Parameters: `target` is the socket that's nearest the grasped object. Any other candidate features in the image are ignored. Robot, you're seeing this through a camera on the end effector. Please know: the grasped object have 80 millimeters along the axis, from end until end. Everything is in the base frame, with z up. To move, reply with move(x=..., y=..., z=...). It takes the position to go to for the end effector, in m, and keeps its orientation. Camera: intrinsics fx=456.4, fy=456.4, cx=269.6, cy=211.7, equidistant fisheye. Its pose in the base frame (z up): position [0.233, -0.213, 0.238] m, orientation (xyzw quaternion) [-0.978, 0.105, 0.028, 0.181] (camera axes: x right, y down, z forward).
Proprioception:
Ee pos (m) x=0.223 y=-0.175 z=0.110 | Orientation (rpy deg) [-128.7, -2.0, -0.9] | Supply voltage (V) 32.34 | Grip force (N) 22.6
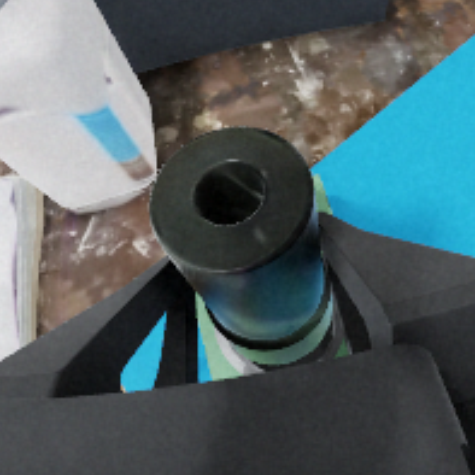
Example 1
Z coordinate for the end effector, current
0.110 m
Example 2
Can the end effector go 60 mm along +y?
move(x=0.223, y=-0.115, z=0.110)
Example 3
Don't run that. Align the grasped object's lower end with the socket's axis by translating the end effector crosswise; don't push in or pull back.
move(x=0.223, y=-0.177, z=0.110)
